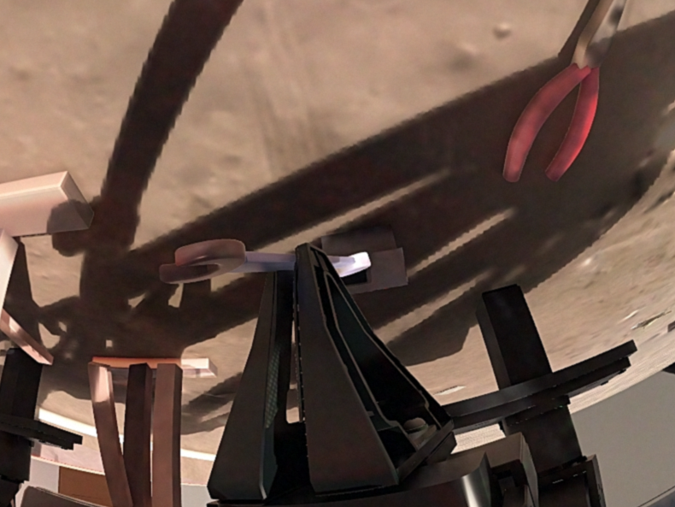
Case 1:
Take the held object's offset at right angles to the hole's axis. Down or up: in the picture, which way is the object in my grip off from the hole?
up
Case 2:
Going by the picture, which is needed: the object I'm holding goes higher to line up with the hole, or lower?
lower
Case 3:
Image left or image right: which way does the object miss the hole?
Image right
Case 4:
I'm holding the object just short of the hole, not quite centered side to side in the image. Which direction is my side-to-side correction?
Leftward.
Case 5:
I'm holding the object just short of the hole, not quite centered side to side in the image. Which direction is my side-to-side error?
Rightward.
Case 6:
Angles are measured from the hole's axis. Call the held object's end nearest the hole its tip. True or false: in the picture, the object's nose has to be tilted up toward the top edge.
False
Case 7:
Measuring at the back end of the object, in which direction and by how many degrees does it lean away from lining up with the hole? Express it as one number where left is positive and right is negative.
+20°
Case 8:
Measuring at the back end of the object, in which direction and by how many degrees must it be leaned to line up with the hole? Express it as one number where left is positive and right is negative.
-20°
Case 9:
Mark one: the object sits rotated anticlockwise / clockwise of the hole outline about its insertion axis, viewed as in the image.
anticlockwise
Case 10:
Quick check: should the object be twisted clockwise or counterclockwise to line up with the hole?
clockwise
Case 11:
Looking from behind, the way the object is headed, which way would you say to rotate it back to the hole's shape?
Clockwise.
